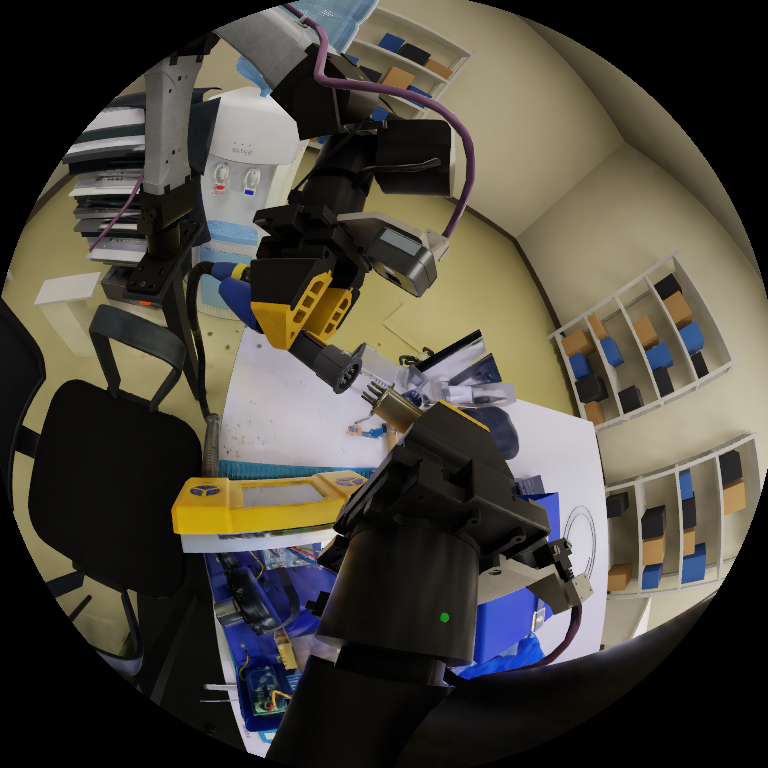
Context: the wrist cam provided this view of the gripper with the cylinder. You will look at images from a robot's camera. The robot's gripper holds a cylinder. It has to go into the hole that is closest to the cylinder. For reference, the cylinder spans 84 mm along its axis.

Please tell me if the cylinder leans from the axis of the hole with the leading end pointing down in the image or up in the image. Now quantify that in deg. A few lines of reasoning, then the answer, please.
Leading end at [366, 388]
30 mm back along its center line: [401, 414]
If it were straight, that would be at [401, 413]
The difference has a component of 0.6 px down in the image
At about 1.48 px/mm, that's 0.6 / 1.48 = 0.4 mm
Its back end leans asin(0.4 / 30) = 1° that way, so its leading end points up in the image
=> up, 1°
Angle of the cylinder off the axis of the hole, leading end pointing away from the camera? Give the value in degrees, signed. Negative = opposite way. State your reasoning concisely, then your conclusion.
If it were straight, the cylinder would be seen about 75° from end-on
It's seen about 80° from end-on
Its back end leans 80 - 75 = 5° away from the camera, so its leading end points towards the camera
=> -5
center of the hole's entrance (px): [349, 376]
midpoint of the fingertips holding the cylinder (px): [433, 432]
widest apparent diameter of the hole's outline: 30 px
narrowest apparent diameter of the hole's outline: 10 px
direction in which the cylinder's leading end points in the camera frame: [-0.80, -0.58, 0.13]
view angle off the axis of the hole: 70°
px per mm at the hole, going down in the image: 1.4
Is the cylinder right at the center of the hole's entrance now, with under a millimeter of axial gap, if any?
no
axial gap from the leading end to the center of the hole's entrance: 14.7 mm
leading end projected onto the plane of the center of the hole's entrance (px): [350, 376]
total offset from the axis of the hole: 1.9 mm
